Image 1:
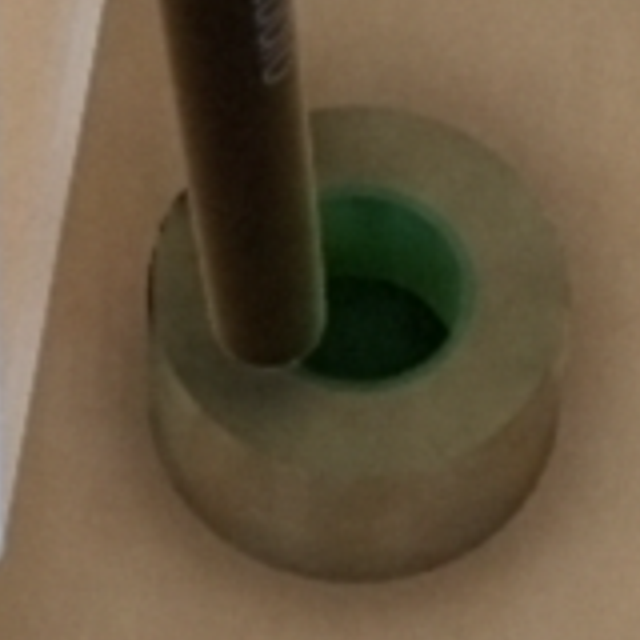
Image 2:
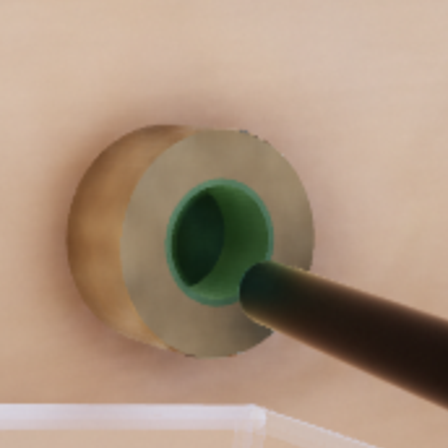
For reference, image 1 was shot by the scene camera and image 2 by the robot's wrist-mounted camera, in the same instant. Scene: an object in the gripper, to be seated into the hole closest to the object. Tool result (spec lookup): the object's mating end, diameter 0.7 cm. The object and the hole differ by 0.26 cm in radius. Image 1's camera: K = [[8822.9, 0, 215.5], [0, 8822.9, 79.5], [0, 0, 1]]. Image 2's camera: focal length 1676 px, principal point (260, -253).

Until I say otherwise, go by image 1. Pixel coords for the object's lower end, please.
(270, 330)
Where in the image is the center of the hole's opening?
(359, 288)
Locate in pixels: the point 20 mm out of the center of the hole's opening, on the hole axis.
(367, 131)
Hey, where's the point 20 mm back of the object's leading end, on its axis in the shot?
(247, 166)
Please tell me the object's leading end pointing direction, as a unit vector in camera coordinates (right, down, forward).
[0.07, 0.49, 0.87]
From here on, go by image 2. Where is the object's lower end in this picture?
(258, 288)
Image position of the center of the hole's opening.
(220, 241)
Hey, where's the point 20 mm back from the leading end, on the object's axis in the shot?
(351, 326)
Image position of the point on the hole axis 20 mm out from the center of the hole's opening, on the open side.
(312, 258)
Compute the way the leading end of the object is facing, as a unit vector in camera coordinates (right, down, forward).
[-0.47, 0.09, 0.88]
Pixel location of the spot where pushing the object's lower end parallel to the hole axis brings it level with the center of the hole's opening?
(251, 286)
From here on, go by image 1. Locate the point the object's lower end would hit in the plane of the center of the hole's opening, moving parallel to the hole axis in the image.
(270, 343)
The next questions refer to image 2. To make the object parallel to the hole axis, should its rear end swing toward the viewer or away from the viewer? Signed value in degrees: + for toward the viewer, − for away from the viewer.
0
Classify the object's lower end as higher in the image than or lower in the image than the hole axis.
Lower
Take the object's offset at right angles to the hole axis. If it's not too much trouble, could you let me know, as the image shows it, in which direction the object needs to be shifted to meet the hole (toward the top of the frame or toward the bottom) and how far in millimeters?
Toward the top of the frame, 4.1 mm
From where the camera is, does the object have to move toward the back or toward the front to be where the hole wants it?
front
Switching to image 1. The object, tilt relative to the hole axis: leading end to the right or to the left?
Right
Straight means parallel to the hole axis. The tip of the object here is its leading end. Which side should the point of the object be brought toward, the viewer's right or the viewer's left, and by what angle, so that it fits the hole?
The viewer's left, 5°
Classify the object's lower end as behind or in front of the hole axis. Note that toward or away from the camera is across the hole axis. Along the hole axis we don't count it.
In front
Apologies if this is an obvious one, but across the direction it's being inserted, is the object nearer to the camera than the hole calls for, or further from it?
nearer
